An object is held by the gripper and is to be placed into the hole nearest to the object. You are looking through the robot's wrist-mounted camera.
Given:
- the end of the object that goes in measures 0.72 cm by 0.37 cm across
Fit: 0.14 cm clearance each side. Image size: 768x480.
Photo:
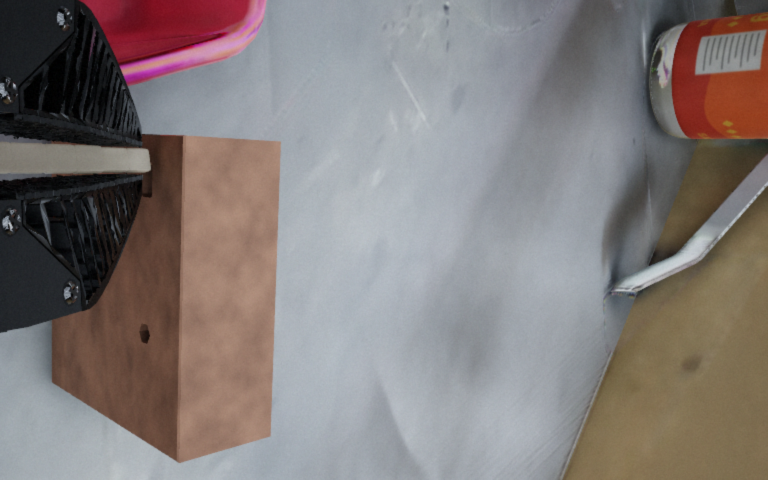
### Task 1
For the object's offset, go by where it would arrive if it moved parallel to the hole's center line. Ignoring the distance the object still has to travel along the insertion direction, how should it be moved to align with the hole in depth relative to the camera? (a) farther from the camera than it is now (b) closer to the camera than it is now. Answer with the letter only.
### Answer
a
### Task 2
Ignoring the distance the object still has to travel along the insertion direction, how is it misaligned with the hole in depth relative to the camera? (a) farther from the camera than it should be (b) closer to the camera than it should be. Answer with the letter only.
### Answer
b
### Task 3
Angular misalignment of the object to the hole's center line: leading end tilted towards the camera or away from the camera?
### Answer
Away
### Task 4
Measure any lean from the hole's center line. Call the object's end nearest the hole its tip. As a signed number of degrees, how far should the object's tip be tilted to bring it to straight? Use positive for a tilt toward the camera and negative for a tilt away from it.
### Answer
+4°
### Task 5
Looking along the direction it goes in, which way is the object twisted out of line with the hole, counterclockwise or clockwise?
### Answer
It's twisted 14° counterclockwise out of line.
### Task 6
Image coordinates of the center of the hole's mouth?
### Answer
(146, 179)
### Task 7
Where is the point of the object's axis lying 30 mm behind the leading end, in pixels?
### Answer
(40, 158)
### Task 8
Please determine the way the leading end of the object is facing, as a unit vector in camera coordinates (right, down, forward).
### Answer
[0.65, -0.06, 0.76]
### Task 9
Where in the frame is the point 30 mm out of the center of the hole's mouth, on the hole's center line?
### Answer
(37, 177)
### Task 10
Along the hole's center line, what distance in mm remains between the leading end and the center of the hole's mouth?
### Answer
1.3 mm
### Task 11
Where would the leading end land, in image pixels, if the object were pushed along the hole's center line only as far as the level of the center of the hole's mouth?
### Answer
(151, 161)
